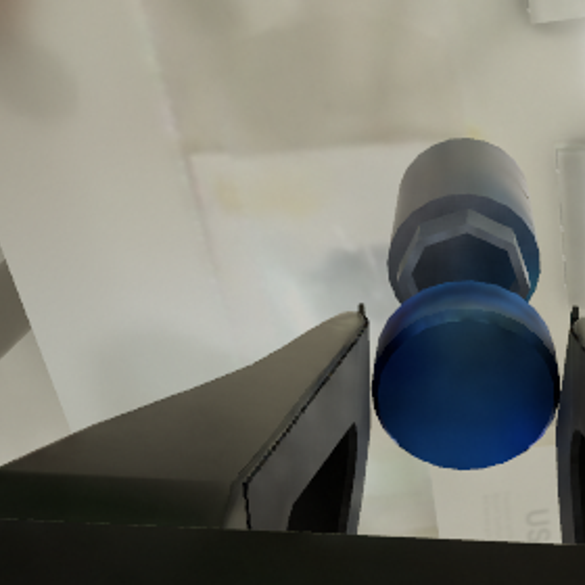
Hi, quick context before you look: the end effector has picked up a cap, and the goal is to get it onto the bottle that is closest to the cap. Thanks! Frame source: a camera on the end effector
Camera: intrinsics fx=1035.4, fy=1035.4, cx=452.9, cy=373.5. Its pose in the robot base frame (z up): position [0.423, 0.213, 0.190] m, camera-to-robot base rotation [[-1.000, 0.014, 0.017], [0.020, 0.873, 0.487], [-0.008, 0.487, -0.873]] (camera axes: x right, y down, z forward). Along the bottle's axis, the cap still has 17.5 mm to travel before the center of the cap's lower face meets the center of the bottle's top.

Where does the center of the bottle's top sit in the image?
(464, 286)
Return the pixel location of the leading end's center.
(465, 362)
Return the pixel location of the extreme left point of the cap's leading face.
(375, 363)
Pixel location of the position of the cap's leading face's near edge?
(465, 280)
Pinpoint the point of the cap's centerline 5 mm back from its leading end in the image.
(465, 380)
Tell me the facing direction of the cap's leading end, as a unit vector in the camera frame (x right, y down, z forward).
[0.00, -0.51, 0.86]
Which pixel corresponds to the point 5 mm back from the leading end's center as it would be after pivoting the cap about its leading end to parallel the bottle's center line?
(465, 379)
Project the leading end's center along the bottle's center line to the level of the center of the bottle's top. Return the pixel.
(465, 309)
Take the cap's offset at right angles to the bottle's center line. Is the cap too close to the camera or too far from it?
Too far
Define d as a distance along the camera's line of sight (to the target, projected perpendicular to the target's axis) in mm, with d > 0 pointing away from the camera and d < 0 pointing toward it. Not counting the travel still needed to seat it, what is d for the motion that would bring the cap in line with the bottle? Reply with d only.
-4
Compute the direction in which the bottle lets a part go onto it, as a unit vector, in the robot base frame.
[0.00, 0.00, -1.00]
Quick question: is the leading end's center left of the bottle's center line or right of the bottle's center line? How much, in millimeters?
0 mm
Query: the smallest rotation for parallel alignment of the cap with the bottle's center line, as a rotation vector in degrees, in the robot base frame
[1, 0, 0]
